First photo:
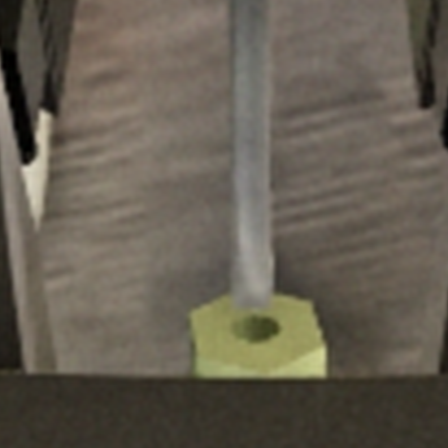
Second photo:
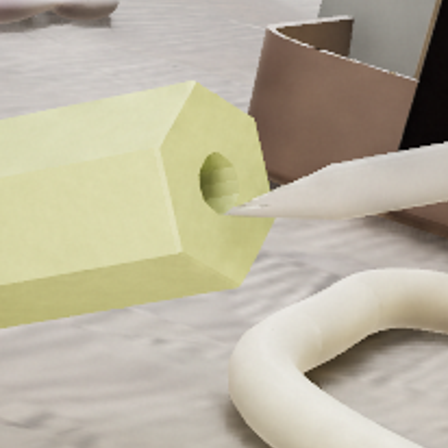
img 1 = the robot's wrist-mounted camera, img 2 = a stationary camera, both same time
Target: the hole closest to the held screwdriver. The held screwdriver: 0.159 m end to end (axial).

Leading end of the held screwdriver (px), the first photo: (252, 308)
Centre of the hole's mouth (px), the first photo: (255, 328)
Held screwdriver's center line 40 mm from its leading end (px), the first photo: (250, 71)
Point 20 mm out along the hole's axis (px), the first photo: (255, 217)
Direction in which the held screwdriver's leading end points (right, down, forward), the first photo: [-0.07, 0.91, 0.41]
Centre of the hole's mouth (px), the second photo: (219, 183)
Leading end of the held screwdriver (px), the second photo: (237, 211)
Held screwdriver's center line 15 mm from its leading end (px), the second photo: (360, 187)
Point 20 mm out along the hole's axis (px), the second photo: (383, 152)
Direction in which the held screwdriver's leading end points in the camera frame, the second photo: [-0.88, 0.20, 0.43]
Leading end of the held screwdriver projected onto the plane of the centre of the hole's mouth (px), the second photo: (225, 213)
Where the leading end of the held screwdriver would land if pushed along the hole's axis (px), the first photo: (252, 316)
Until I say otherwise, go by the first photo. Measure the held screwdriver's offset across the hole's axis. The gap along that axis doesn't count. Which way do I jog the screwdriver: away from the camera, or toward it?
toward
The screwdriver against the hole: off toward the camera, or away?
away
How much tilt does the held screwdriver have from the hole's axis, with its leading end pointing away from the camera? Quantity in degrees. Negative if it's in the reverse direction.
0
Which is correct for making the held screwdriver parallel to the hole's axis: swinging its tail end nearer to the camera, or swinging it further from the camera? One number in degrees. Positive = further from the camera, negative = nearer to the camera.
0
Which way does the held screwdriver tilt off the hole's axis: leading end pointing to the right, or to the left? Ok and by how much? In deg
0 degrees
